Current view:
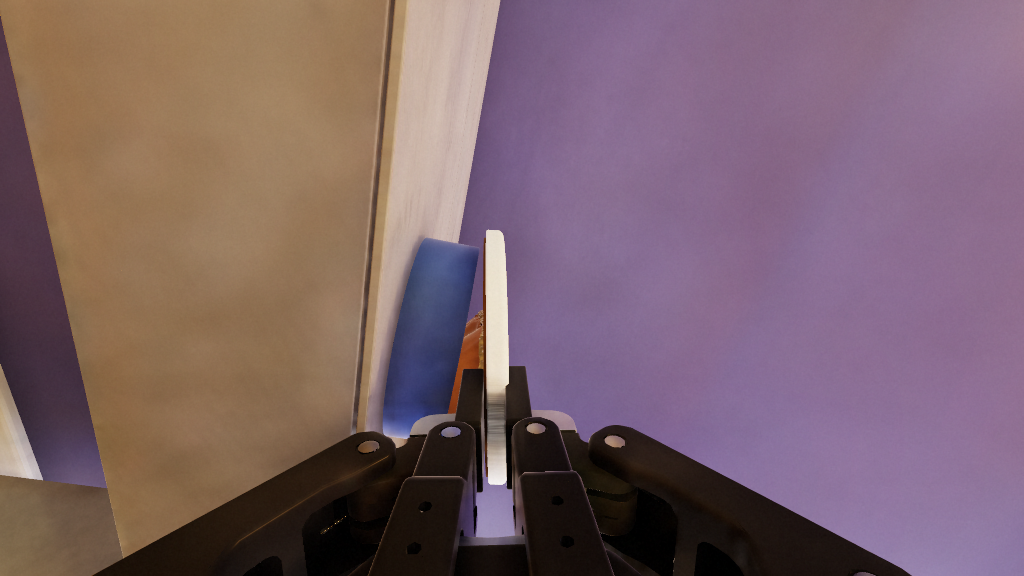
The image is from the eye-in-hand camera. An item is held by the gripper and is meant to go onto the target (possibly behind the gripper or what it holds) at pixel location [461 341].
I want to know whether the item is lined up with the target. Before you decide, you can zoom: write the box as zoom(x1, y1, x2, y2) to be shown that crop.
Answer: zoom(240, 90, 700, 550)
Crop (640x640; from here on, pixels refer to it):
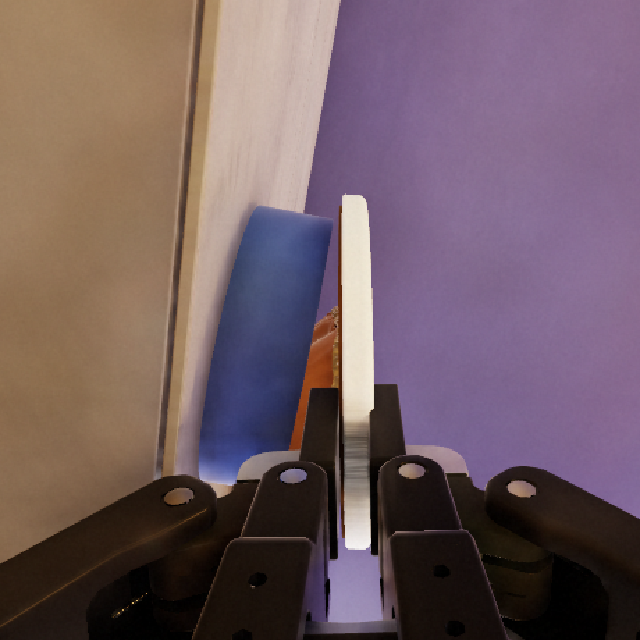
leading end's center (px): (341, 364)
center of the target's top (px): (308, 349)
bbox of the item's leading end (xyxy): [337, 194, 343, 547]
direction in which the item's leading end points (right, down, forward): [-1.00, 0.01, -0.05]
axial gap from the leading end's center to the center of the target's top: 10.4 mm
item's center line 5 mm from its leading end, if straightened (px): (357, 367)
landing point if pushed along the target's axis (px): (307, 358)
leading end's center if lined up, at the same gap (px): (338, 355)
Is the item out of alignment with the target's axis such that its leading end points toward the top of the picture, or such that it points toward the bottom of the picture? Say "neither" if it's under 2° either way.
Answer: down
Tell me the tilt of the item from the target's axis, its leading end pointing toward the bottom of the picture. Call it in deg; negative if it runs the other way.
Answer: +10.9
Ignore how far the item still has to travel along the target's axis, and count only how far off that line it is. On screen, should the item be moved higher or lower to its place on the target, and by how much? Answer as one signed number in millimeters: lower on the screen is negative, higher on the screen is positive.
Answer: +2.9 mm
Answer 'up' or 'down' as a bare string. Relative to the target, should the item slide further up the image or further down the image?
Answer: up
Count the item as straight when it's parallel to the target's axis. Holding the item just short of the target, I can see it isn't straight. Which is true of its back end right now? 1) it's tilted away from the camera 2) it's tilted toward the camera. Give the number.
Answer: 2
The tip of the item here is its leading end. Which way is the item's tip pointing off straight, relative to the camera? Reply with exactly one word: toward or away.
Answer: away
